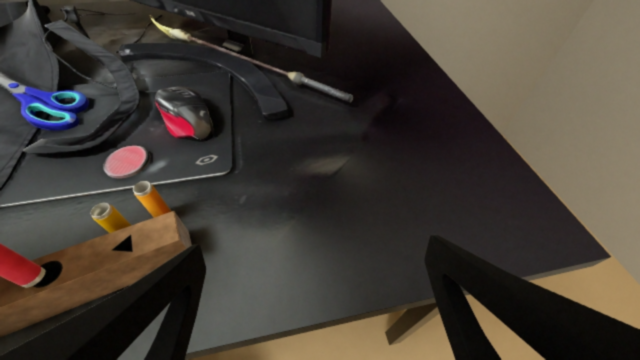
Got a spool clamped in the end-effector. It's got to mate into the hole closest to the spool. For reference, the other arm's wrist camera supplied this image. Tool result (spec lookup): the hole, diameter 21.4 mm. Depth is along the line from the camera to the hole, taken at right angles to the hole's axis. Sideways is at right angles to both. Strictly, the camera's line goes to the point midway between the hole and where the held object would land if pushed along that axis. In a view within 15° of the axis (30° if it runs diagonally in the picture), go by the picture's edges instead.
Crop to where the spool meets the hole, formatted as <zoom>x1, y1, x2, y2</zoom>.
<zoom>0, 230, 100, 330</zoom>
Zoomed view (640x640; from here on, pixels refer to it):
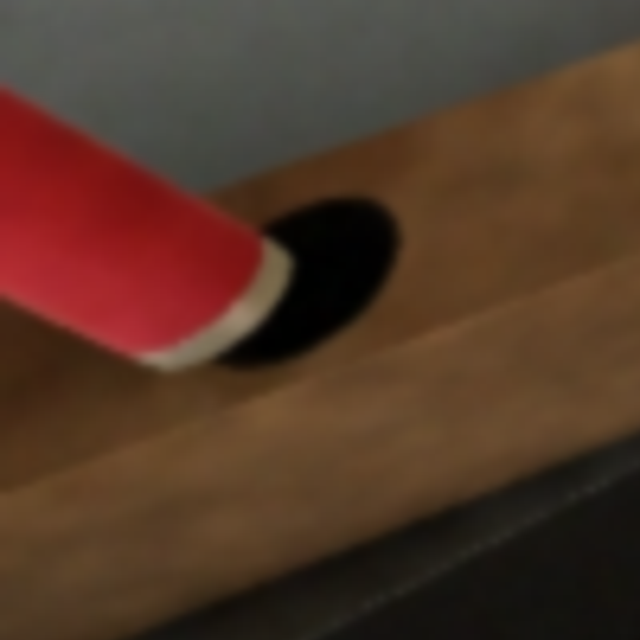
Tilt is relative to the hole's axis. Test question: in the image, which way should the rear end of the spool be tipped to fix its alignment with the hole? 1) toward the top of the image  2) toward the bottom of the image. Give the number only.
2
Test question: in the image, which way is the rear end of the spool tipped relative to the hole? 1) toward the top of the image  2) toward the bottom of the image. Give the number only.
1
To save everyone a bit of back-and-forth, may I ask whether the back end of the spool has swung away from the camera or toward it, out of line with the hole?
Away
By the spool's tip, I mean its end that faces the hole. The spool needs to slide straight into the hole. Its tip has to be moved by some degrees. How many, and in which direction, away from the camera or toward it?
11.9 degrees, away from the camera.
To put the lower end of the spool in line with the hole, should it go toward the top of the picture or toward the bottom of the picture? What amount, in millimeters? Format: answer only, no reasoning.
up, 6 mm
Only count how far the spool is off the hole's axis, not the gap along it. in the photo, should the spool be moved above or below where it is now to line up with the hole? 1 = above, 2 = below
1
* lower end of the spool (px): (222, 307)
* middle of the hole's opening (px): (299, 280)
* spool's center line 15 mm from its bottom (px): (119, 253)
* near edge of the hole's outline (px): (358, 308)
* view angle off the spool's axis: 57.9 deg
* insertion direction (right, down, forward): [-0.02, 0.63, 0.78]
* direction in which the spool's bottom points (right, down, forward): [0.16, 0.70, 0.70]
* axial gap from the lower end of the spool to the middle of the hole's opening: 5 mm
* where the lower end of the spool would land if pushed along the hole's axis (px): (248, 320)
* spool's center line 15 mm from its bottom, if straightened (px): (130, 264)
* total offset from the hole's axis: 6 mm
